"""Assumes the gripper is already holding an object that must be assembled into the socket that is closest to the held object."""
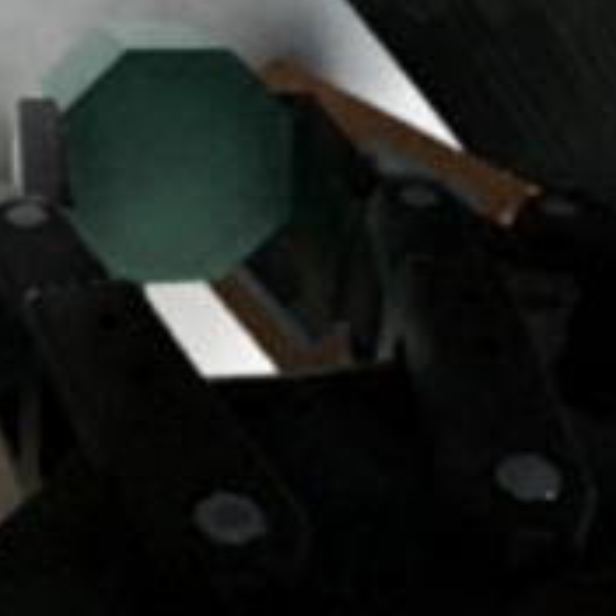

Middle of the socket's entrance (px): [346, 236]
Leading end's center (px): [229, 212]
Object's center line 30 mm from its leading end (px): [113, 94]
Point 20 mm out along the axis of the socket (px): [295, 167]
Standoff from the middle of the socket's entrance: 30 mm
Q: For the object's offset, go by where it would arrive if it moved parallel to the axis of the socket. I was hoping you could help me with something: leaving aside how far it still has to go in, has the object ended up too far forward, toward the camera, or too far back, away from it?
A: forward
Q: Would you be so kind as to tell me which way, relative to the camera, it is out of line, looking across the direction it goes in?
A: Toward the camera
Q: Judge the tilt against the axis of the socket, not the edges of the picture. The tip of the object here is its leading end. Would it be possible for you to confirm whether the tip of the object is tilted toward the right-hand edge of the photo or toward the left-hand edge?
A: It is tilted toward the right-hand edge.
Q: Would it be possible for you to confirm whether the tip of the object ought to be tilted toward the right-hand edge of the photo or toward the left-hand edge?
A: It ought to be tilted toward the left-hand edge.
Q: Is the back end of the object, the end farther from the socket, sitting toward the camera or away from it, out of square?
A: Away from it
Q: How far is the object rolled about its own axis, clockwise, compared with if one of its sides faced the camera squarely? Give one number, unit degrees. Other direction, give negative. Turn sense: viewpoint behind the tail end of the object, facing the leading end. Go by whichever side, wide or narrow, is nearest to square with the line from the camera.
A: 1.7
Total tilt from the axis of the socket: 8.8°
